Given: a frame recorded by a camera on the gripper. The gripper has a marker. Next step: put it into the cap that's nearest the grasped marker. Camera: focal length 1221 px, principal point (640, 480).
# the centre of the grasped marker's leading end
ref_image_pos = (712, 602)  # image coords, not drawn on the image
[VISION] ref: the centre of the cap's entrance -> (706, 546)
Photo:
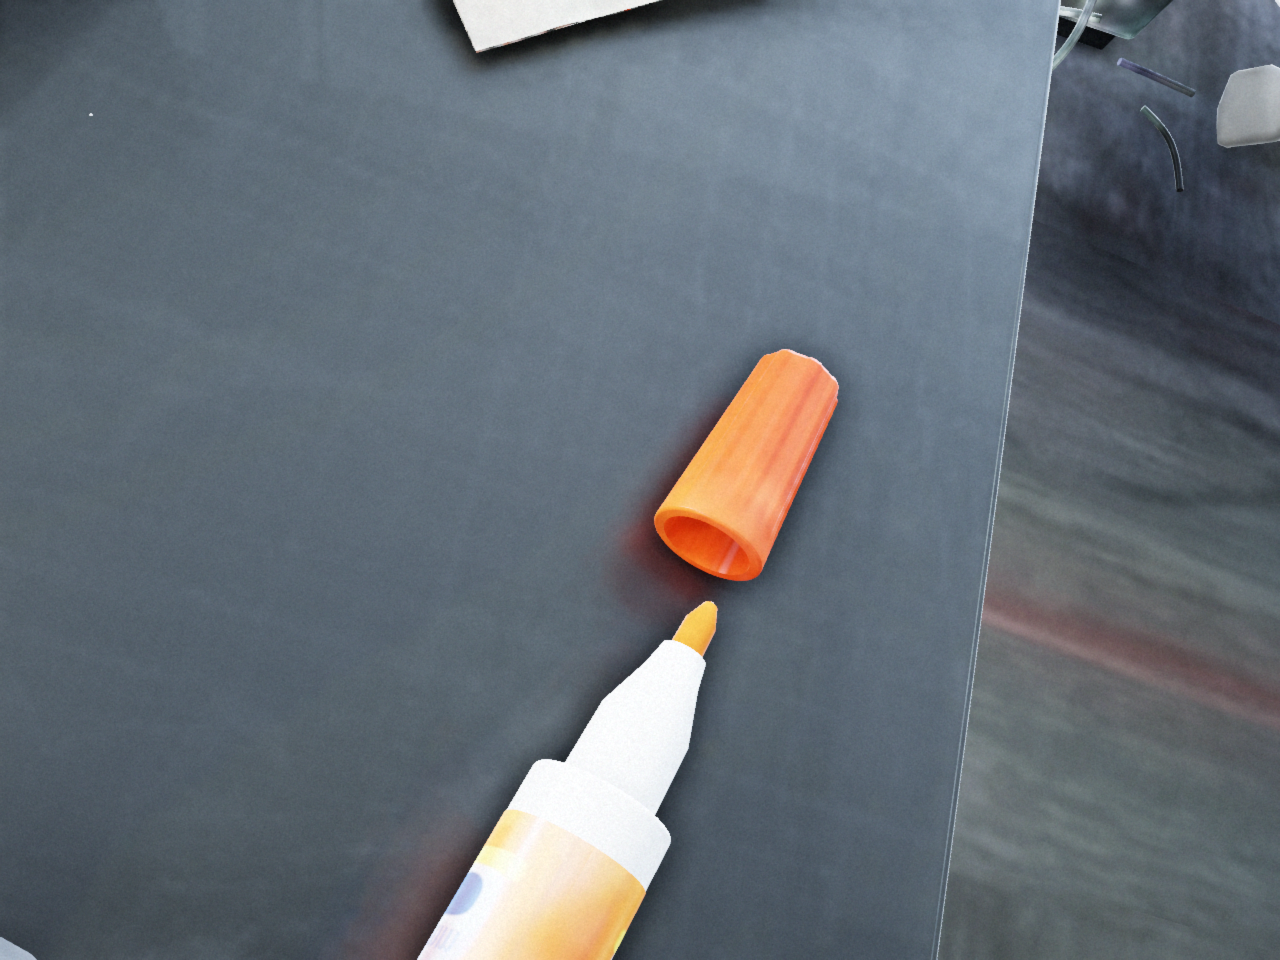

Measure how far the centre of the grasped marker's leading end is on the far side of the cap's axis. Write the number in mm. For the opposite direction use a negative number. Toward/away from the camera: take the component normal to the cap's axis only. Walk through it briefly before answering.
Leading end at (712, 602), cap at (706, 546)
Gap along the axis ≈ 9.0 mm
Pushed straight in, it lands at (747, 537)
Its miss has a component of 27.6 px closer to the camera
Scale that way ≈ 3.73 px/mm
Offset = 27.6 / 3.73 = 7.4 mm
Final answer: -7.4
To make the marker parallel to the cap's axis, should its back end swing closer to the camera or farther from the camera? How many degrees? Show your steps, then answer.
If it were straight, the marker would be seen about 67° from end-on
It's seen about 66° from end-on
Its back end leans 67 - 66 = 1° closer to the camera, so its leading end points farther from the camera
Final answer: Farther, 1 degree
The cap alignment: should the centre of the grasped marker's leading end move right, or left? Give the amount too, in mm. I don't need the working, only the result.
Left, 3.7 mm
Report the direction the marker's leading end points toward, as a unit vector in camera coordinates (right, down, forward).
[0.47, -0.76, 0.45]
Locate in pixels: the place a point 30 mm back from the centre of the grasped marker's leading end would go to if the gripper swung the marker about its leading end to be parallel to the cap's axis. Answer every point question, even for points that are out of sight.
(579, 846)
